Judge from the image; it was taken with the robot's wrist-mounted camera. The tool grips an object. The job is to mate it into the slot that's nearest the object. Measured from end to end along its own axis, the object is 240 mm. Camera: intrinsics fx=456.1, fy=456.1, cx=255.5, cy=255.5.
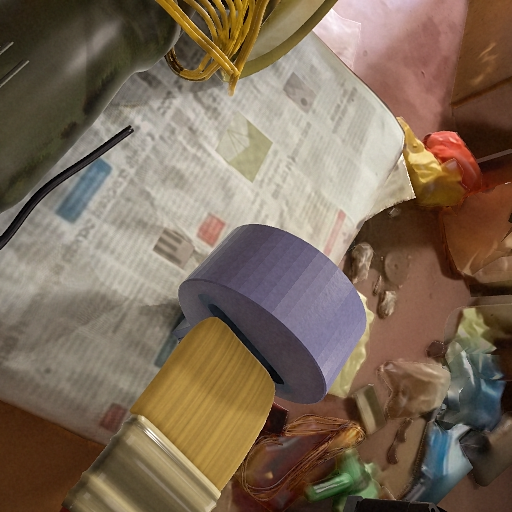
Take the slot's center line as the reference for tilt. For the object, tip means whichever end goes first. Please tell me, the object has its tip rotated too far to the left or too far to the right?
Too far to the left.

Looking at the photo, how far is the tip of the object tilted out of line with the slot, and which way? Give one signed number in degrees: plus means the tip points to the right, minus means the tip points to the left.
-2°

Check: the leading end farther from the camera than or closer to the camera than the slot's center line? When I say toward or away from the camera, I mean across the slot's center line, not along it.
Closer

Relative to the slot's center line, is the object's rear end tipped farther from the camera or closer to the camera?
Closer

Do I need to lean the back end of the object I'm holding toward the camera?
No.
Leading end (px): (247, 348)
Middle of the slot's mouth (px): (246, 345)
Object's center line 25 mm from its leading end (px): (220, 388)
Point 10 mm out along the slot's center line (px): (235, 360)
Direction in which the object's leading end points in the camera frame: [0.50, -0.62, 0.61]
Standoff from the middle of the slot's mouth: 0.32 cm
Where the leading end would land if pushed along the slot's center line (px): (251, 344)
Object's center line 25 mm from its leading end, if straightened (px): (217, 388)
